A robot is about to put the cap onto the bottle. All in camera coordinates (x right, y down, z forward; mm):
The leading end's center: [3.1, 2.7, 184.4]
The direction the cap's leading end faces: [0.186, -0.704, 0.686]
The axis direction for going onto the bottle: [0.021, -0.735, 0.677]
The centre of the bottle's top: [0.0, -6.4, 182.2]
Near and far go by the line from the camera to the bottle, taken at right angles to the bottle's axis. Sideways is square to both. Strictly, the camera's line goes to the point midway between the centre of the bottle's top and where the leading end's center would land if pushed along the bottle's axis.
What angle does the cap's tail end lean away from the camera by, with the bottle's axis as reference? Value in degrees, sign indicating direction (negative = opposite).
-2
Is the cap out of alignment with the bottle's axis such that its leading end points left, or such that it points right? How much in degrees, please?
Right, 10 degrees
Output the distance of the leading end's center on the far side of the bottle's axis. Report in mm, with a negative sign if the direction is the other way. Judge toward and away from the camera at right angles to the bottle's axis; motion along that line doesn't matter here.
+7.7
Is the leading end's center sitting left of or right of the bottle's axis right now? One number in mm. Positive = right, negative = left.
+3.3
